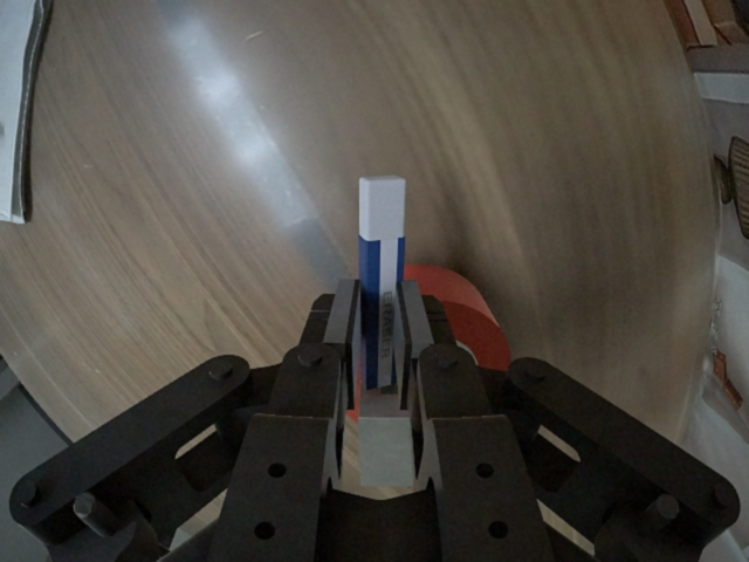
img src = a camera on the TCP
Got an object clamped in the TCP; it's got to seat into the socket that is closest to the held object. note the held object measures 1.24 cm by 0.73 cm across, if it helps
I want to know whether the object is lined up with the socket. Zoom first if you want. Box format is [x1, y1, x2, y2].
[290, 280, 460, 450]
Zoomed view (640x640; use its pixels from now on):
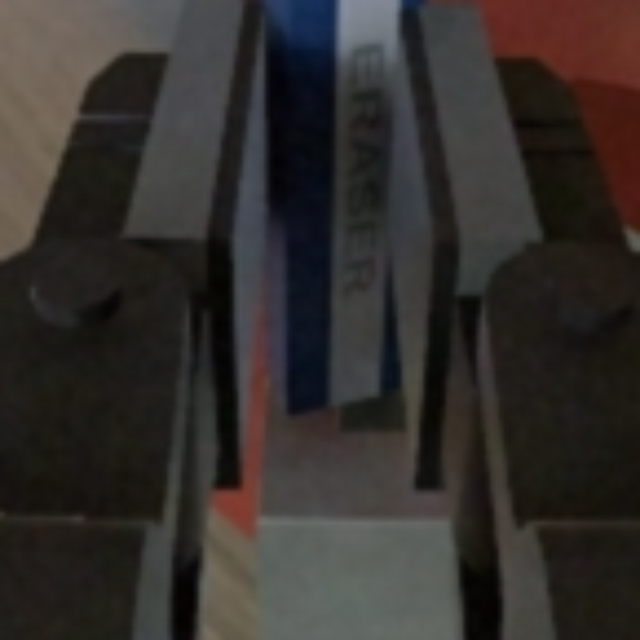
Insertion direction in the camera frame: [-0.01, 0.91, 0.42]
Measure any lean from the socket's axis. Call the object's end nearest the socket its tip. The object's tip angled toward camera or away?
away
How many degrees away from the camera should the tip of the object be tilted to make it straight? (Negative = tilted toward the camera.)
-2°
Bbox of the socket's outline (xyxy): [337, 377, 470, 431]
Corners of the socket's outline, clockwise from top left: (337, 377), (464, 377), (470, 431), (337, 431)
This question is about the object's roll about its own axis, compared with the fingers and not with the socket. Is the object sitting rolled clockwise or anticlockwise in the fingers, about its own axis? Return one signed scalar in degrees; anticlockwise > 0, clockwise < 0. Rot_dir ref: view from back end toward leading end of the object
+21
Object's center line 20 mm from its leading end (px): (336, 226)
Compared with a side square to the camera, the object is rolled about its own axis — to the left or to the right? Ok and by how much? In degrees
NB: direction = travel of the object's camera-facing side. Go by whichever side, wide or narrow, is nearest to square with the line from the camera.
22 degrees right
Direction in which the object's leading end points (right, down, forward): [-0.01, 0.89, 0.45]
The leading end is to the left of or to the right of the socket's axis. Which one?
Left
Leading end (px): (332, 382)
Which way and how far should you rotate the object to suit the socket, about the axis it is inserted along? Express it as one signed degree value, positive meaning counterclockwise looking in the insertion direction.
-22°
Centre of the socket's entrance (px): (402, 404)
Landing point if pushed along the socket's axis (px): (332, 400)
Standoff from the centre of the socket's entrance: 3 mm
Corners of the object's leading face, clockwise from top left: (262, 373), (375, 345), (403, 390), (286, 421)
